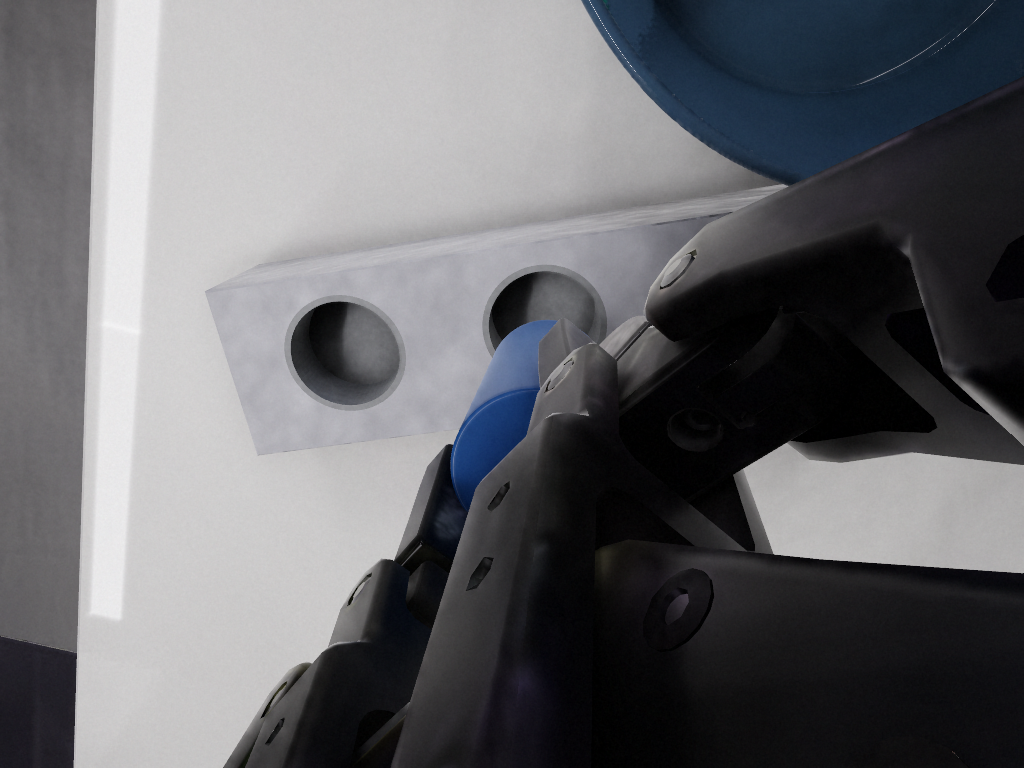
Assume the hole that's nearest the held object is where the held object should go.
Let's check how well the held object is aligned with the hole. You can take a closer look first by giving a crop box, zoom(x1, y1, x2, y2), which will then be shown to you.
zoom(430, 190, 670, 430)
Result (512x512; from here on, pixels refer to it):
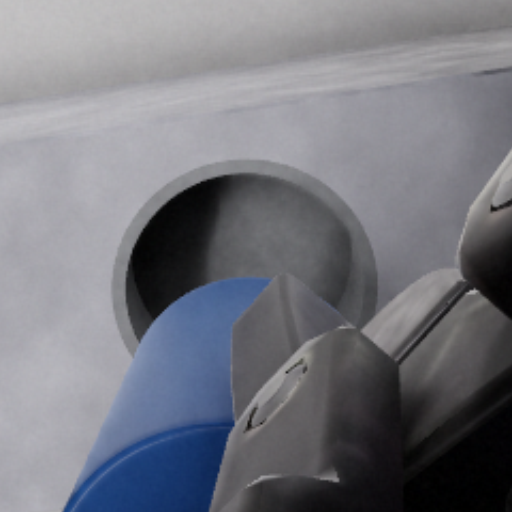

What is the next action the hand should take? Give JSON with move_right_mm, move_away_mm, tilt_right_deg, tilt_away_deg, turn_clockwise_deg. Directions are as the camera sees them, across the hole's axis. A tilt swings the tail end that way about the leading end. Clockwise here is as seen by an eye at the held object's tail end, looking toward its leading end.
{"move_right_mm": 0.4, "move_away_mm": -6.9, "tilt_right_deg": 3, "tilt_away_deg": 5, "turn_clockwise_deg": 0}
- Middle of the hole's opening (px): (244,291)
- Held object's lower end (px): (250,396)
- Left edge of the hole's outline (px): (126,302)
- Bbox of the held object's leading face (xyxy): [129, 276, 373, 510]
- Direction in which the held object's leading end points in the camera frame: [0.08, -0.28, 0.96]
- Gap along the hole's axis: 22 mm
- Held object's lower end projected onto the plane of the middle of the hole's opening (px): (245,340)
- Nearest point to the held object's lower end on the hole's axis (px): (248,342)
